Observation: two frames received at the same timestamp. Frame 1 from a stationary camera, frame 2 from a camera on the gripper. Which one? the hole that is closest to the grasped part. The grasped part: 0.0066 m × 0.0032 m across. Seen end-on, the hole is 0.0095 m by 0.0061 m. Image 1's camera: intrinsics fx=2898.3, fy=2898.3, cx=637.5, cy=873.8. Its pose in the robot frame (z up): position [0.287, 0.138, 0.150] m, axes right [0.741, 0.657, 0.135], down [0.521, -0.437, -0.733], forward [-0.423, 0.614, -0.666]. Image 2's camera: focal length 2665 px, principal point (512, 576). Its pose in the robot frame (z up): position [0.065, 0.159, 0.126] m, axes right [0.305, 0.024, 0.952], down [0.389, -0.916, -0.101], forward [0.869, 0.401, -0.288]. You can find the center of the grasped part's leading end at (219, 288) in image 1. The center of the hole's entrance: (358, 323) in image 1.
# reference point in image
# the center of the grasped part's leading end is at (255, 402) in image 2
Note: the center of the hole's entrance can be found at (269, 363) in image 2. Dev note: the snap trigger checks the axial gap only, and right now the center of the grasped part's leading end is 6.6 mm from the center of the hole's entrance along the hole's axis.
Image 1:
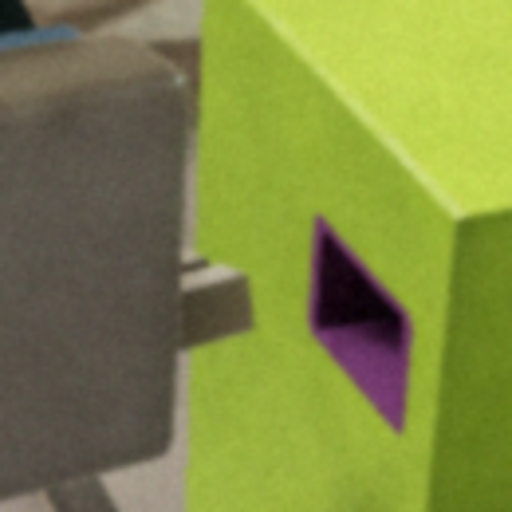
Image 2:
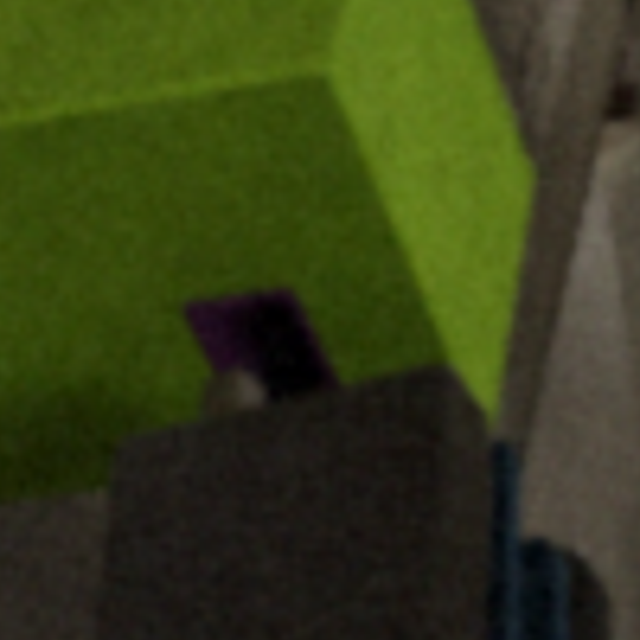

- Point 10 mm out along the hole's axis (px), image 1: (183, 356)
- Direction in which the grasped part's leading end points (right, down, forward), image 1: [0.77, -0.35, 0.53]
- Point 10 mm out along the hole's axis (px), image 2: (239, 483)
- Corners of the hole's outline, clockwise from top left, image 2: (193, 313), (289, 299), (342, 411), (250, 424)
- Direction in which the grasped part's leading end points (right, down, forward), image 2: [0.08, -0.84, 0.54]
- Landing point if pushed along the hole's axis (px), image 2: (275, 323)
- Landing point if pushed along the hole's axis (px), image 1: (334, 268)
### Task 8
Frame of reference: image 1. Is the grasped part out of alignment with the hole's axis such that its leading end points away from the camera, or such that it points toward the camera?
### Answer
Away
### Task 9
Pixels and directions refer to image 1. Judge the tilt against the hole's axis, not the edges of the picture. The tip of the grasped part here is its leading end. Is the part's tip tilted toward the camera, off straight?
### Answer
No.
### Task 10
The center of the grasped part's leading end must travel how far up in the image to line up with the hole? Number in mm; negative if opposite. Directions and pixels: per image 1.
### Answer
-3.1
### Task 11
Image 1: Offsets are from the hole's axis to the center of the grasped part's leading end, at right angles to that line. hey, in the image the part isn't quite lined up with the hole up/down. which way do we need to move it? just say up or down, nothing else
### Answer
down
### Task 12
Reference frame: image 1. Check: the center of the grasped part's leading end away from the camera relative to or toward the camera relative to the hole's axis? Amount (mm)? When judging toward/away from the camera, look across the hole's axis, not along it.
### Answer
Away, 1.7 mm
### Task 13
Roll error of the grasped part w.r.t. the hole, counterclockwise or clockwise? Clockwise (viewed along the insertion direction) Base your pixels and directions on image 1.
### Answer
Counterclockwise
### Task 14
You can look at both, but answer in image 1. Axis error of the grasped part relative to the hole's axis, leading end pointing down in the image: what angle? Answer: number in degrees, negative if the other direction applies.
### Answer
-5.2
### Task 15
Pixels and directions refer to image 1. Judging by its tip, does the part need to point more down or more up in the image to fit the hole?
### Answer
down
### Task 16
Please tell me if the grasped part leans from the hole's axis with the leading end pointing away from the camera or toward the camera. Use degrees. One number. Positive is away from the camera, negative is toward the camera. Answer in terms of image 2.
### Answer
-7.5
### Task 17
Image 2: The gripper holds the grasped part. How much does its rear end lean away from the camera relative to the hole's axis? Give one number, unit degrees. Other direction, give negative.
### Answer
7.5
